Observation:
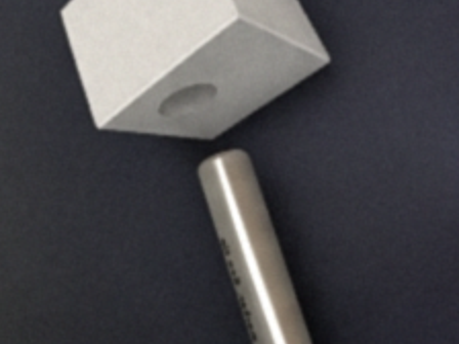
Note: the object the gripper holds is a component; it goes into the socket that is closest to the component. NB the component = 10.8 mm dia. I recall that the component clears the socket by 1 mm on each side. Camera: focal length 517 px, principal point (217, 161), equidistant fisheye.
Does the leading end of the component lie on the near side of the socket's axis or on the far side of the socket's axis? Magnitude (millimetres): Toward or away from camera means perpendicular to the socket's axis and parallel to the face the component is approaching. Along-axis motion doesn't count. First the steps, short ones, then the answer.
Leading end at (221, 159), socket at (187, 100)
Gap along the axis ≈ 13.0 mm
Pushed straight in, it lands at (199, 105)
Its miss has a component of 8.4 px to the far side
Scale that way ≈ 1.91 px/mm
Offset = 8.4 / 1.91 = 4.4 mm
Final answer: 4.4 mm to the far side
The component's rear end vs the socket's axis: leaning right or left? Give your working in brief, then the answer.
Leading end at (221, 159)
30 mm back along its center line: (268, 301)
If it were straight, that would be at (280, 297)
The difference has a component of 12.3 px left
At about 5.2 px/mm, that's 12.3 / 5.2 = 2.4 mm
Its rear end leans asin(2.4 / 30) = 5° that way, so its leading end points right
Final answer: left
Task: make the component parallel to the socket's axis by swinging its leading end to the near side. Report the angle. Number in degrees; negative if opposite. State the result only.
0
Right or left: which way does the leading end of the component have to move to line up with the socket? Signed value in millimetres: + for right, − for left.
-1.8
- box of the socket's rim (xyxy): [158, 83, 217, 116]
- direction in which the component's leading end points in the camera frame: [-0.30, -0.91, 0.28]
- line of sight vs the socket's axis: 66°
